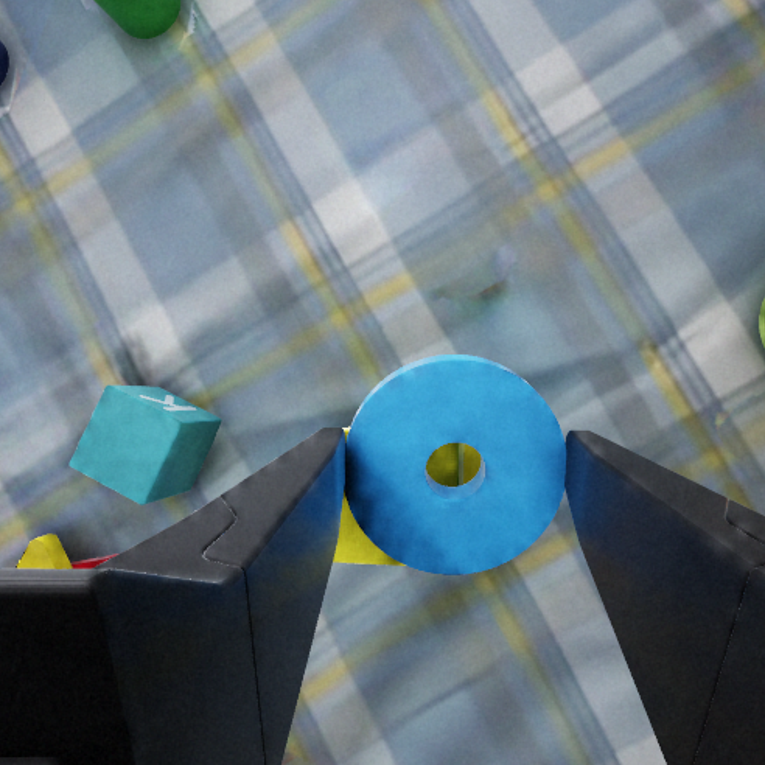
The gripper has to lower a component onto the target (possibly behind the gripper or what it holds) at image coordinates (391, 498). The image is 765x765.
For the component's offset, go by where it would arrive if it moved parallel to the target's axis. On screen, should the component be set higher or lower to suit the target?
lower
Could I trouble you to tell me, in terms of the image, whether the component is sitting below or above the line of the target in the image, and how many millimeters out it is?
Above, 10.0 mm
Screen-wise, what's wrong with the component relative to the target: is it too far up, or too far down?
It's too far up on the screen.
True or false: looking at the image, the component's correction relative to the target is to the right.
False
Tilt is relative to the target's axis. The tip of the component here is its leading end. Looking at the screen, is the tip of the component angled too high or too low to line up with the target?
Too high
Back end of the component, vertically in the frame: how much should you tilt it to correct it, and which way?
14°, up
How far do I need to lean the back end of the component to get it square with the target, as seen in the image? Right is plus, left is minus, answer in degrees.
-8°
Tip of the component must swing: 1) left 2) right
2
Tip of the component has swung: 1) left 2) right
1
